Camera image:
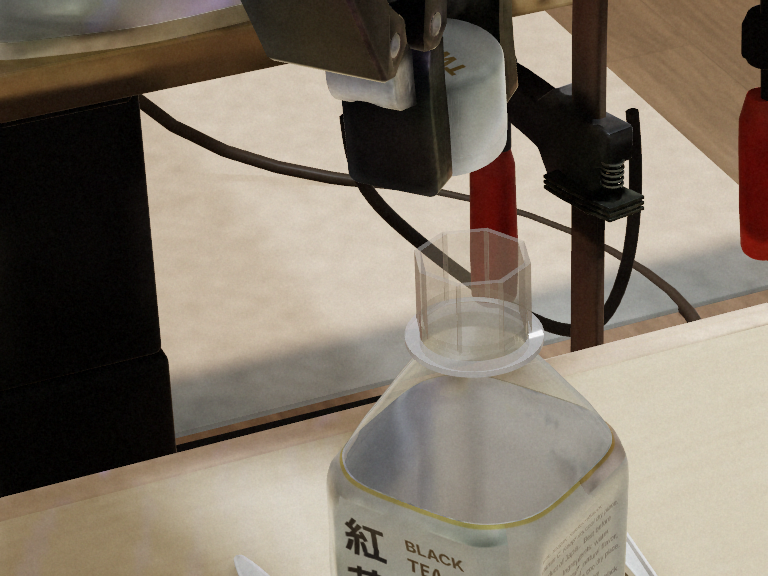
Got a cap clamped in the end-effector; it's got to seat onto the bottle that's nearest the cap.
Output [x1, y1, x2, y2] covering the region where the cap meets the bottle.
[260, 50, 590, 380]
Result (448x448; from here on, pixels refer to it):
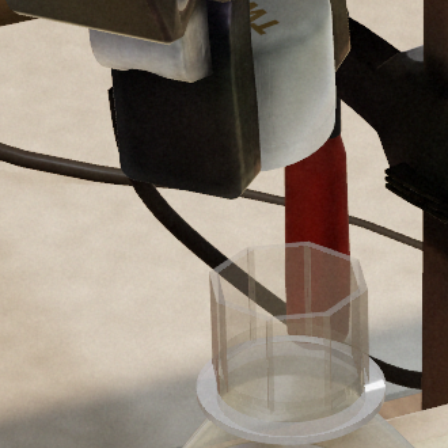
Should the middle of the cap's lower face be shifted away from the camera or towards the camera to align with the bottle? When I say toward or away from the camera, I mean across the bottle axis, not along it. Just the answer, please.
towards
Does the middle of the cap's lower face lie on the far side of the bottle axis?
yes
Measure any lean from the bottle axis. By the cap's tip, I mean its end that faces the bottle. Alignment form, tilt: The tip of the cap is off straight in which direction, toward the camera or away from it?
The tip is off straight by 7.0° away from the camera.
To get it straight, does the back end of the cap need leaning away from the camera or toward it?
Away from the camera
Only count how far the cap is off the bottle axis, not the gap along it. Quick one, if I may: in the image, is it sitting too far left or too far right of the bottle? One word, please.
left
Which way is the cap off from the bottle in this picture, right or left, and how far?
Left, 7.3 mm
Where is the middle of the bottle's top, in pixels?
(287, 280)
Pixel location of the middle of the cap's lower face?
(238, 115)
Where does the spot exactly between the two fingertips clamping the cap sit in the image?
(235, 117)
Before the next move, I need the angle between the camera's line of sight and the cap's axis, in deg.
55.5
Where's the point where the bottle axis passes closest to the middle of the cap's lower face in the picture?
(284, 129)
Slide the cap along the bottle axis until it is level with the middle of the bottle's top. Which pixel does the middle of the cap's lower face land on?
(242, 265)
